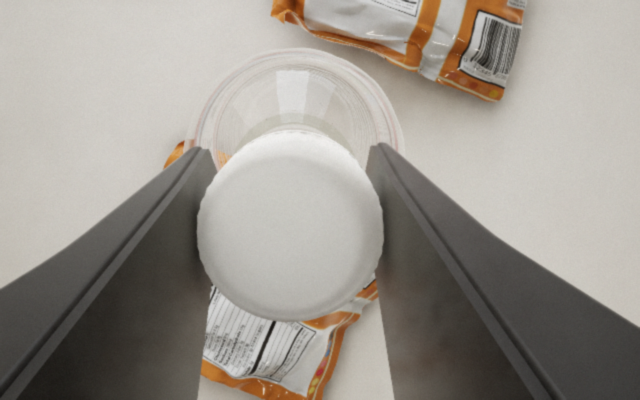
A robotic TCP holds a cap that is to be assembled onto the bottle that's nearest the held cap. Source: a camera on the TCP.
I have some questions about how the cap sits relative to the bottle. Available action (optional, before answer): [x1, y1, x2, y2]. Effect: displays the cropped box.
[120, 0, 430, 310]
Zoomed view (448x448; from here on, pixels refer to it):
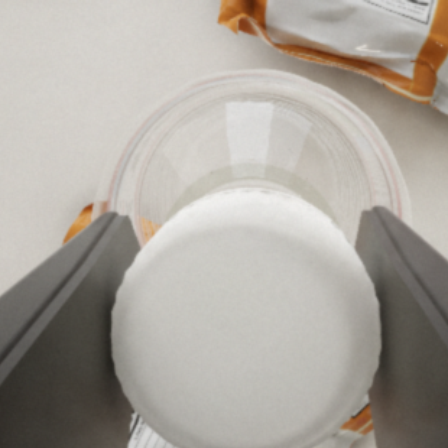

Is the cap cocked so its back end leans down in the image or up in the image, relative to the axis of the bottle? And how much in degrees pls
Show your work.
Leading end at (250, 306)
10 mm back along its center line: (248, 330)
If it were straight, that would be at (249, 327)
The difference has a component of 2.5 px down in the image
At about 9.04 px/mm, that's 2.5 / 9.04 = 0.3 mm
Its back end leans asin(0.3 / 10) = 2° that way, so its leading end points up in the image
Answer: Down, 2 degrees

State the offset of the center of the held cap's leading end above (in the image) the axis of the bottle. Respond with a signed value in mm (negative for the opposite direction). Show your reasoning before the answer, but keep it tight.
Leading end at (250, 306), bottle at (251, 257)
Gap along the axis ≈ 26.7 mm
Pushed straight on, it lands at (252, 268)
Its miss has a component of 10.4 px down in the image
Scale that way ≈ 6.23 px/mm
Offset = 10.4 / 6.23 = 1.7 mm
Answer: -1.7

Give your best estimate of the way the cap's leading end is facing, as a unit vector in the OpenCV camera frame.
[-0.04, -0.23, 0.97]

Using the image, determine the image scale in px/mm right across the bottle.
6.3

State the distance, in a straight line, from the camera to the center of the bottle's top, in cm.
11.0 cm

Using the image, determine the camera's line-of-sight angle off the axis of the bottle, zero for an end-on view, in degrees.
9 degrees
